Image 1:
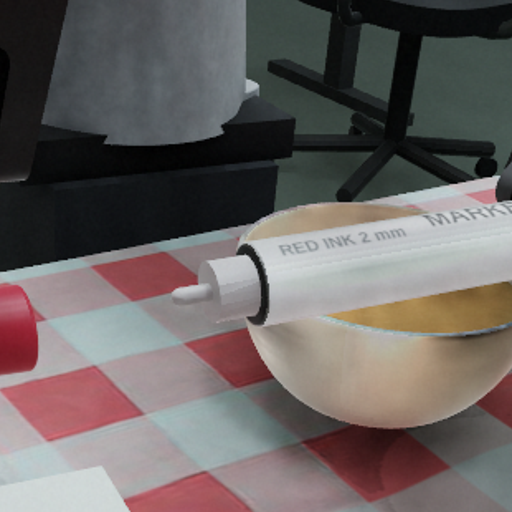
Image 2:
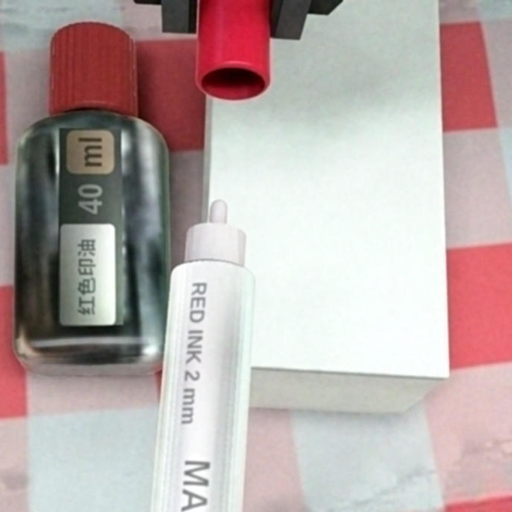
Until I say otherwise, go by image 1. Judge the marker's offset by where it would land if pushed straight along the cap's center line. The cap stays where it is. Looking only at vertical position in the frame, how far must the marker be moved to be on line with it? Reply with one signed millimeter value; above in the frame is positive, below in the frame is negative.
-1 mm
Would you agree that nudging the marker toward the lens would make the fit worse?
Yes
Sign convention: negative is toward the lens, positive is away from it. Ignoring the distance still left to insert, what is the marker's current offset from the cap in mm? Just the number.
-3
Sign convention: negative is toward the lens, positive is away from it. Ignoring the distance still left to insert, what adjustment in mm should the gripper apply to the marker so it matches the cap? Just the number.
3
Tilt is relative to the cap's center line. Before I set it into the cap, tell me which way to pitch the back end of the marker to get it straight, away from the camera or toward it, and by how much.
Away from the camera by 5°
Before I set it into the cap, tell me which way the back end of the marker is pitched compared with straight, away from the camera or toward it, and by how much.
Toward the camera by 5°
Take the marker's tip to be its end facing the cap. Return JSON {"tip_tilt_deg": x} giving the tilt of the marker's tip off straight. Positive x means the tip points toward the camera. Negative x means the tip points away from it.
{"tip_tilt_deg": -5}
